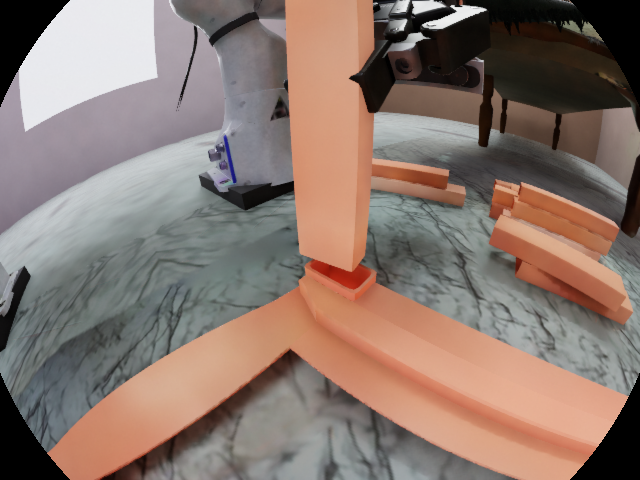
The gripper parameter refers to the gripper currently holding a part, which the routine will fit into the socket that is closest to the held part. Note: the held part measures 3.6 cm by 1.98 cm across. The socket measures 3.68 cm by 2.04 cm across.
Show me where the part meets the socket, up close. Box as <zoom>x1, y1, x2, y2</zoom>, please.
<zoom>210, 0, 580, 370</zoom>
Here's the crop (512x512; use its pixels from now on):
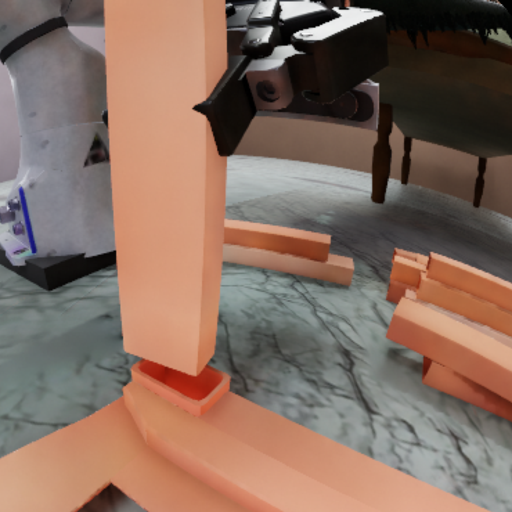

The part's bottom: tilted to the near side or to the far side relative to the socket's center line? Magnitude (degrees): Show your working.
If it were straight, the part would be seen about 53° from end-on
It's seen about 54° from end-on
Its rear end leans 54 - 53 = 1° to the far side, so its bottom points to the near side
Answer: 1° to the near side

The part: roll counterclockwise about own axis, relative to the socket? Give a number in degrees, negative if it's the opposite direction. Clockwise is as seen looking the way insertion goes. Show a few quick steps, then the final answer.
Across its bottom, its midline runs from [135, 339] to [207, 363]
Matched to the socket, that would run from [139, 336] to [202, 367]
So it's rolled about 11° counterclockwise
Answer: 11

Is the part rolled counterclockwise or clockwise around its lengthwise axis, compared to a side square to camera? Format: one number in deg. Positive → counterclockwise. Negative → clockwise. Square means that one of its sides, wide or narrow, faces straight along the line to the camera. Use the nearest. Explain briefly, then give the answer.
Across its bottom, its midline runs from [135, 339] to [207, 363]
Square to the camera, that would run from [128, 350] to [210, 351]
So it's rolled about 29° clockwise
Answer: -29

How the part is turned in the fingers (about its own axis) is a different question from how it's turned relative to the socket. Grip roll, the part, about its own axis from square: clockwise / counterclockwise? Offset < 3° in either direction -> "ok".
Counterclockwise

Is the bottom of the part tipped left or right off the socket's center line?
Left

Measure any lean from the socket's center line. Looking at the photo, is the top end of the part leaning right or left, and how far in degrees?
Right, 2°

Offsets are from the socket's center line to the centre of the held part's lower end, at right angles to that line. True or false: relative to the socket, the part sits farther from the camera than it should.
True

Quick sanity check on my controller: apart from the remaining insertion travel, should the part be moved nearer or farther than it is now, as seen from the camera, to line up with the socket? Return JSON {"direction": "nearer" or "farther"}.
{"direction": "nearer"}
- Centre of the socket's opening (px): [179, 372]
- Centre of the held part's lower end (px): [169, 351]
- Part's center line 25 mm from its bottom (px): [169, 300]
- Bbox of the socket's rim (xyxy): [134, 347, 227, 403]
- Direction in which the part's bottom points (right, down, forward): [0.02, 0.84, 0.54]
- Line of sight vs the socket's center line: 50°
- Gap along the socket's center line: 9.3 mm
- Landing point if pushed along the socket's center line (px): [169, 367]
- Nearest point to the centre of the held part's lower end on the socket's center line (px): [179, 356]
